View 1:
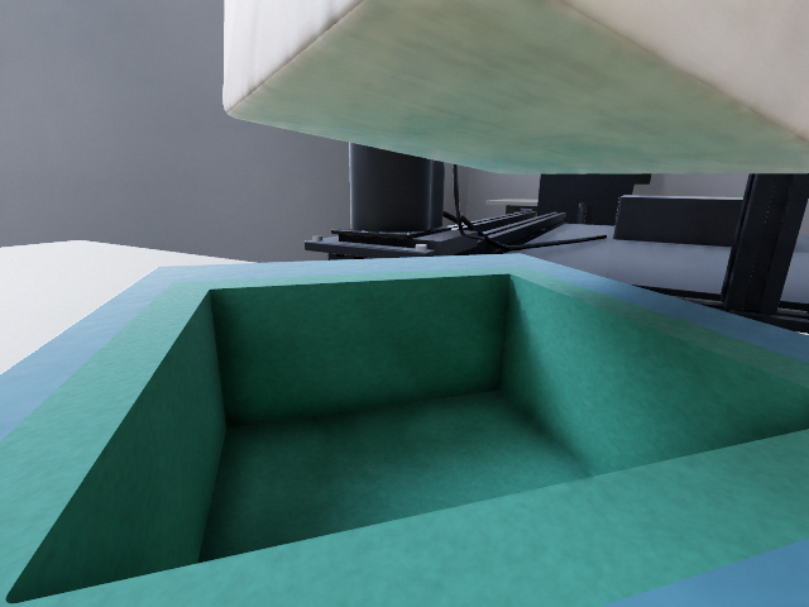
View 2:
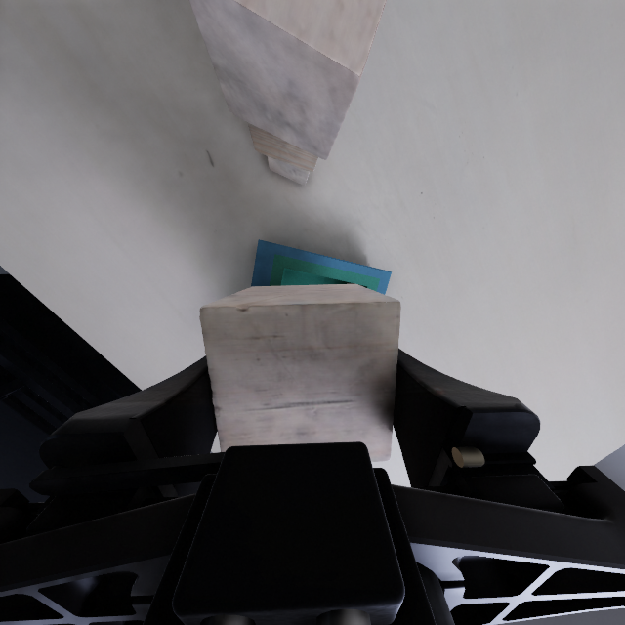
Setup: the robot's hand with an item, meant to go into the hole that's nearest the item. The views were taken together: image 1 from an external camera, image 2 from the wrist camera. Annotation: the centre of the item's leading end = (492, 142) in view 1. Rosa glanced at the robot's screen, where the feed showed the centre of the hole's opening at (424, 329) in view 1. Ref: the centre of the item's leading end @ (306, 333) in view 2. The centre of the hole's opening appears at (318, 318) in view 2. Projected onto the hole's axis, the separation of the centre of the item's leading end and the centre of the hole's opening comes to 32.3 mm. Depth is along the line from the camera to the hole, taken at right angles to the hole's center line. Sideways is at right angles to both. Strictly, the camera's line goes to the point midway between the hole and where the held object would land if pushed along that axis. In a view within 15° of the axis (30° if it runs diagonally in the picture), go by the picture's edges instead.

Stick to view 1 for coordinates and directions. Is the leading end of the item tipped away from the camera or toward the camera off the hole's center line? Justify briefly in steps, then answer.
If it were straight, the item would be seen about 96° from end-on
It's seen about 99° from end-on
Its back end leans 99 - 96 = 3° away from the camera, so its leading end points toward the camera
Final answer: toward
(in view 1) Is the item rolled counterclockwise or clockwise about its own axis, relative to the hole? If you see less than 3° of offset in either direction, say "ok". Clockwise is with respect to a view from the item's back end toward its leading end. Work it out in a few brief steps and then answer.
Across its leading end, its midline runs from (264, 82) to (620, 175)
Matched to the hole, that would run from (258, 96) to (660, 174)
So it's rolled about 14° counterclockwise
Final answer: counterclockwise
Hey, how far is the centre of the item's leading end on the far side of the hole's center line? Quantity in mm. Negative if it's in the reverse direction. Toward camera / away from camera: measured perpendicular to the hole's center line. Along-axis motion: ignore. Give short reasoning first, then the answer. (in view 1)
View 1: leading end at (492, 142), hole at (424, 329)
View 2: leading end at (306, 333), hole at (318, 318)
Let g be the gap along the axis, d the offset away from view 1's camera, and s the offset to the right in view 1
s ≈ 10.4 mm
In view 1 it looks 34.1 mm out along the axis: 0.94 g + 0.34 d - 0.03 s = 34.1
In view 2 it looks -14.7 mm across the axis (right is positive): -0.93 d - 0.37 s = -14.7
Solving: g = 32.4 mm, d = 11.7 mm
Final answer: 11.7
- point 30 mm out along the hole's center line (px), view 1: (430, 149)
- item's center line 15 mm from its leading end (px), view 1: (508, 49)
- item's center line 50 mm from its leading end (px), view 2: (305, 361)
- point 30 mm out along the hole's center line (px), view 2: (324, 327)
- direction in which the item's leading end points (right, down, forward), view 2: [-0.02, -0.22, 0.97]
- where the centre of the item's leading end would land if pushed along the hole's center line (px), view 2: (302, 322)
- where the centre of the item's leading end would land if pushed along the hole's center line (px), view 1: (481, 313)
